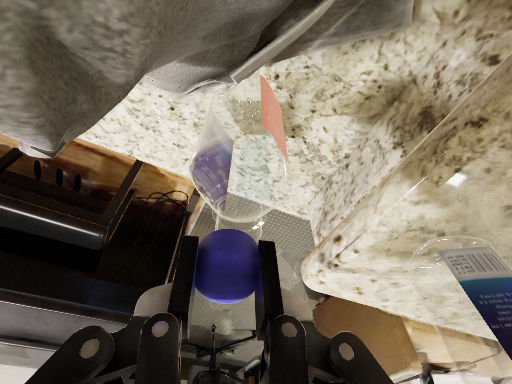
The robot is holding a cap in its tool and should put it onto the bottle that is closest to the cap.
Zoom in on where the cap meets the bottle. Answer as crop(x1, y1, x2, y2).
crop(160, 190, 290, 320)
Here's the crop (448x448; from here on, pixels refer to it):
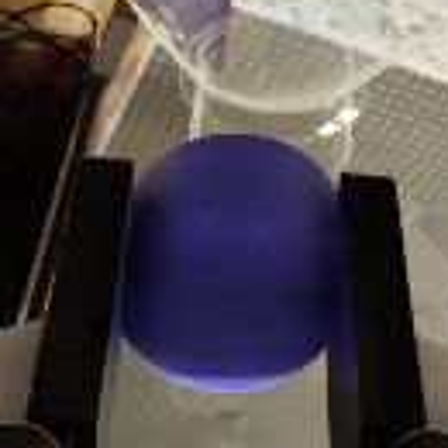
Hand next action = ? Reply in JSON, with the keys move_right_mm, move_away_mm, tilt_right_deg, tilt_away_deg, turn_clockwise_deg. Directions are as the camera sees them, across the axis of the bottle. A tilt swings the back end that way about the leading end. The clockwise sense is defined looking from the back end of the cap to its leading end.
{"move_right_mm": 4.3, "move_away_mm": -2.4, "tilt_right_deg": -1, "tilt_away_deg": 14, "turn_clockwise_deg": 0}
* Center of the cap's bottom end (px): (236, 219)
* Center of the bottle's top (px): (270, 146)
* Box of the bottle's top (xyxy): [187, 89, 351, 197]
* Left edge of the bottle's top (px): (187, 141)
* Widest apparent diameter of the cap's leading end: 212 px
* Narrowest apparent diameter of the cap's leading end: 167 px
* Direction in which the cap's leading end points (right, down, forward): [-0.05, -0.45, 0.89]
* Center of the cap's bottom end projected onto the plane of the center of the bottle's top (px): (242, 155)
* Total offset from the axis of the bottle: 5 mm
